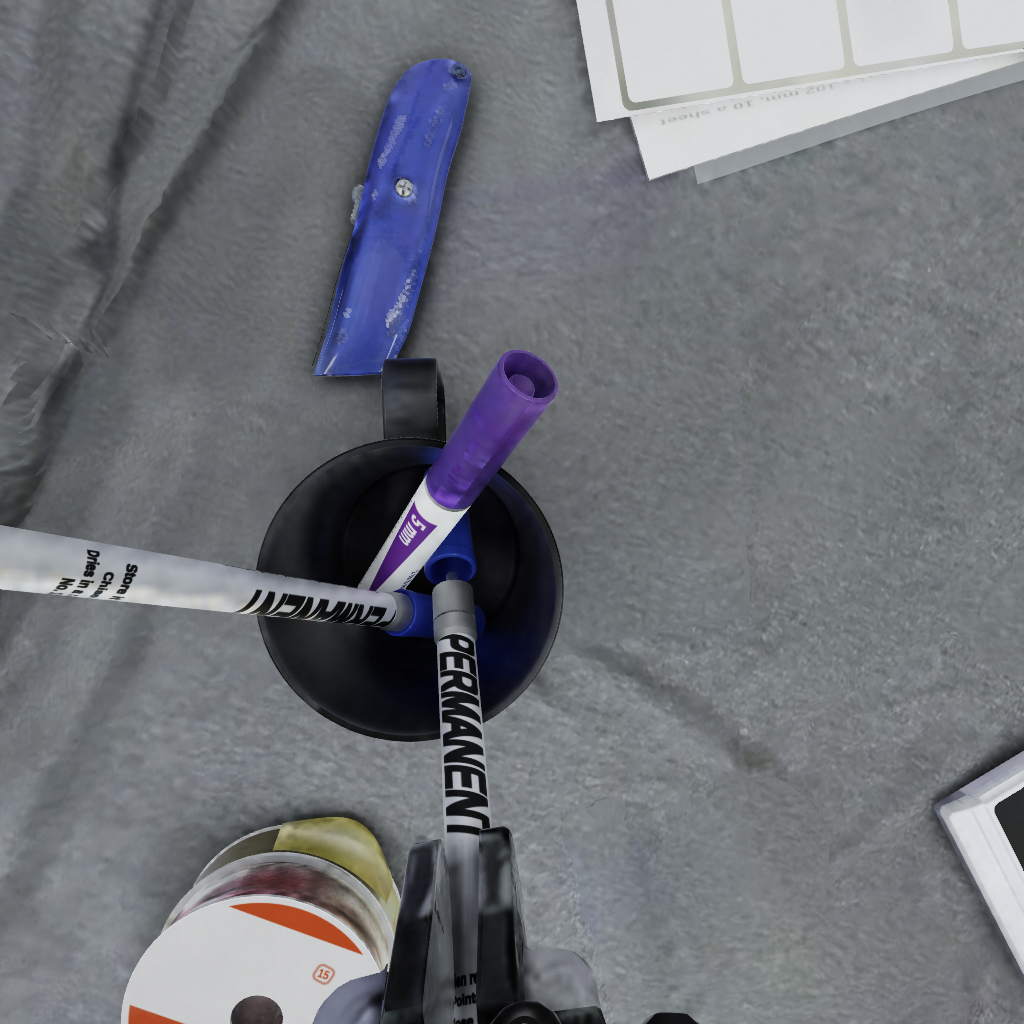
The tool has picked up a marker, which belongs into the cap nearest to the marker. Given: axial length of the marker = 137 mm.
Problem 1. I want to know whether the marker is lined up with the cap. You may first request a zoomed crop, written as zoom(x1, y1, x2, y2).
zoom(360, 520, 520, 680)
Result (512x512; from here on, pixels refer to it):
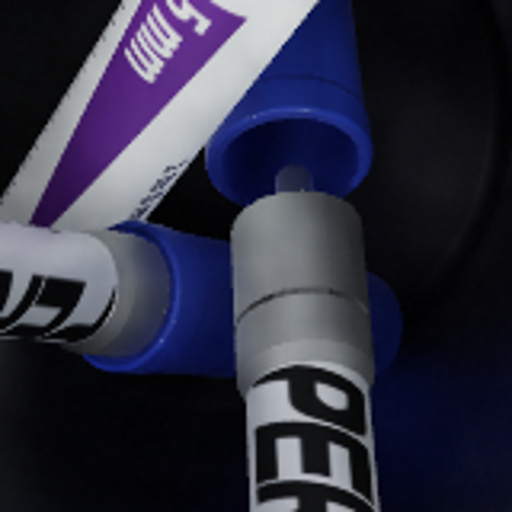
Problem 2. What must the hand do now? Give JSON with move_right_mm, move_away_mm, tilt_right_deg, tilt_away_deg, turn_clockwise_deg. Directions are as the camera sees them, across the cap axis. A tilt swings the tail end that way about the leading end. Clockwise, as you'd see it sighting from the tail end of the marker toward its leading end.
{"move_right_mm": -0.2, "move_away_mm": -0.1, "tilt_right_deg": 1, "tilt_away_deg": -1, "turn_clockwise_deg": 0}
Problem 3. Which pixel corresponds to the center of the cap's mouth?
(290, 163)
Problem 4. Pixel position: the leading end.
(293, 167)
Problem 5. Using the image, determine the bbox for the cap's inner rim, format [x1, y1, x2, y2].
[220, 117, 360, 206]
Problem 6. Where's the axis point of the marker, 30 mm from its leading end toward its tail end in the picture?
(309, 428)
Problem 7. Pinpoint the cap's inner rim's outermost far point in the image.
(293, 206)
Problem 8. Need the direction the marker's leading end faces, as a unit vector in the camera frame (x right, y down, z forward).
[-0.12, -0.72, 0.69]
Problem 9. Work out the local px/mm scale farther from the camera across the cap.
6.2
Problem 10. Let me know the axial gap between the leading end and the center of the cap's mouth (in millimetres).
0.6 mm
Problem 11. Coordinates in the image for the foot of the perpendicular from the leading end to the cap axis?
(290, 167)
